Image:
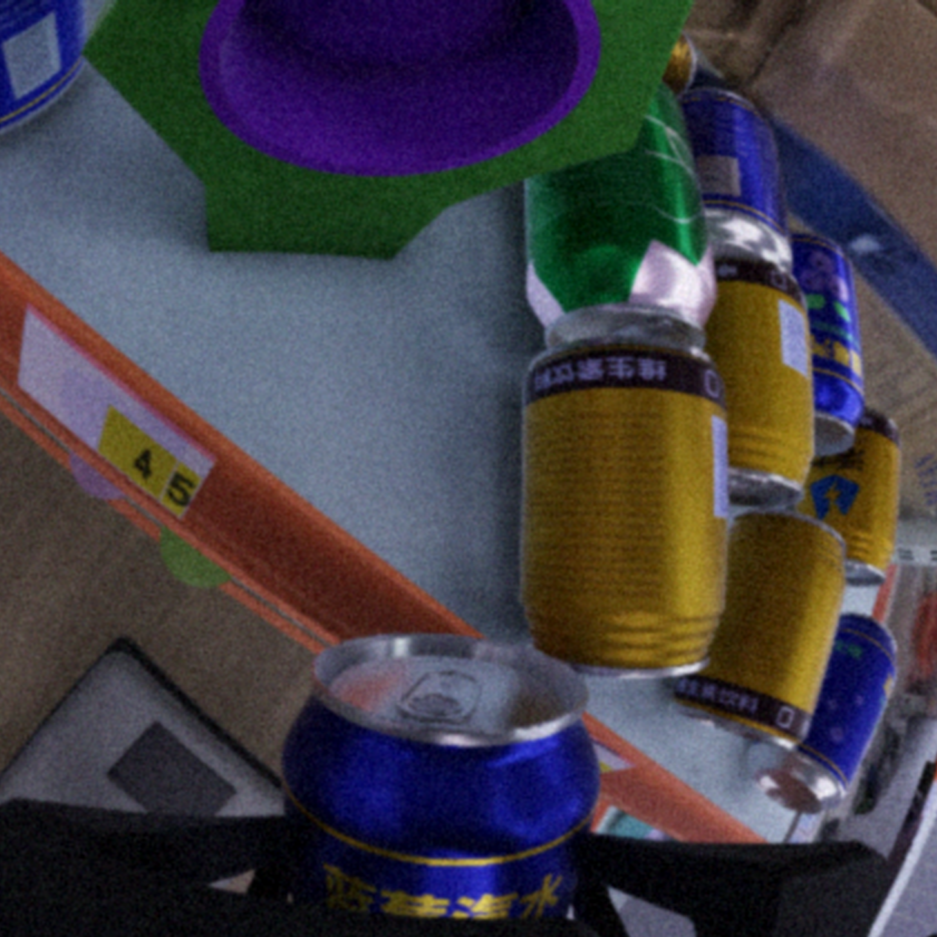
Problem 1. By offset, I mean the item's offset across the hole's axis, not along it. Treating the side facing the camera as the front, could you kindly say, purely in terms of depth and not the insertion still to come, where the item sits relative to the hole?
Behind it

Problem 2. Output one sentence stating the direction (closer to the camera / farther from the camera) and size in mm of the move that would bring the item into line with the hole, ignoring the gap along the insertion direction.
Move it 22.4 mm closer to the camera.

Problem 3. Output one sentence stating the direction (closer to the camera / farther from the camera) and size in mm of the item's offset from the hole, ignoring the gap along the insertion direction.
The item is 22.4 mm farther from the camera.

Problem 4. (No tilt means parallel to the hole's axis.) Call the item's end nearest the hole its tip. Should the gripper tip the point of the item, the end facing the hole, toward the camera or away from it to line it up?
Away from it

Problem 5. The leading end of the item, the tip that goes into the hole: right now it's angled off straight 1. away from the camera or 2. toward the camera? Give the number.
2

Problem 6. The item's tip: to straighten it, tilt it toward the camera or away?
Away, by 3°.

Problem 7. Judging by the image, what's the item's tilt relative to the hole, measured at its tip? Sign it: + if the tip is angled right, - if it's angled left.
10°

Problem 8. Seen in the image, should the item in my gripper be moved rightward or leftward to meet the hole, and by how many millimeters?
Leftward, 0.9 mm

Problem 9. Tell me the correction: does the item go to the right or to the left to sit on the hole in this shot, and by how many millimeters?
To the left, 0.9 millimeters

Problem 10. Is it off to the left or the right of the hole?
right
